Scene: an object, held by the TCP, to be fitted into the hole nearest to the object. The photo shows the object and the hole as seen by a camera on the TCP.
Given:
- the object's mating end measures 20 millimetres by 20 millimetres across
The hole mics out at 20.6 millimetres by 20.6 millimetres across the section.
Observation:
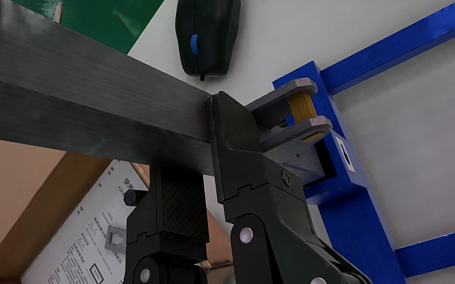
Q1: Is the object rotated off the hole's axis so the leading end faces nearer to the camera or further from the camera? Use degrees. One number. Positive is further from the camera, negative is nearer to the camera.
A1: -4
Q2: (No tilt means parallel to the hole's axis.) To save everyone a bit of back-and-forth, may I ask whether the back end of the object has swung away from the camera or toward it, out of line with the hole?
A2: Away
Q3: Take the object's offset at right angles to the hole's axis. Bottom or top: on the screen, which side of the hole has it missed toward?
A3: bottom
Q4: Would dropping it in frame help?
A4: No
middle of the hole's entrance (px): x=311, y=165
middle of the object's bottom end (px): x=302, y=165
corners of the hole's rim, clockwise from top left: x=287, y=154, x=323, y=139, x=337, y=176, x=300, y=190
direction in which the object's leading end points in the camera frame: [0.55, 0.17, 0.82]
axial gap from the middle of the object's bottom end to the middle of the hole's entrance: 4.5 mm
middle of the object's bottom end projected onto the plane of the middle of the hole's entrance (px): x=305, y=166
